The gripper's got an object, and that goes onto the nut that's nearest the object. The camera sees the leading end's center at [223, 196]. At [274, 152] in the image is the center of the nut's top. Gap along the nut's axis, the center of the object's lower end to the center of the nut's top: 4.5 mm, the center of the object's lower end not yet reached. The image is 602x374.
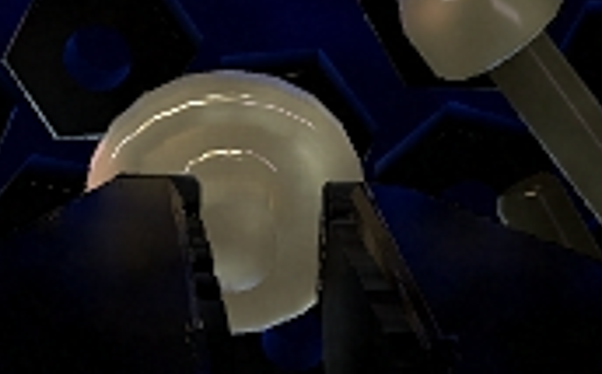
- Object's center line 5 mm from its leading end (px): [230, 250]
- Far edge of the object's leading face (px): [189, 314]
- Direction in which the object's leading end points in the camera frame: [0.06, -0.46, 0.89]
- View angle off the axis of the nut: 17°
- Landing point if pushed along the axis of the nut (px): [232, 166]
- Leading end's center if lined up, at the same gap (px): [267, 182]

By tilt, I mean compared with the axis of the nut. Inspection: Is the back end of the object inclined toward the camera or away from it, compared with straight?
The back end is inclined 7° away from the camera.

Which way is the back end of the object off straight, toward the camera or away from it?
Away from the camera, by 7°.

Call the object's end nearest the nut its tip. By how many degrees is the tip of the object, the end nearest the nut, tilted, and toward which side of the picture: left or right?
10° to the left

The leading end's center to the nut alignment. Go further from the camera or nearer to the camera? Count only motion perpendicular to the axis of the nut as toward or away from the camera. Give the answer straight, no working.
Nearer

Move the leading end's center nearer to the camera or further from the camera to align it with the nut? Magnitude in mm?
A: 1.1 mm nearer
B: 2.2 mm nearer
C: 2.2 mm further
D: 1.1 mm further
A
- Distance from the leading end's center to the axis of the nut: 2.0 mm
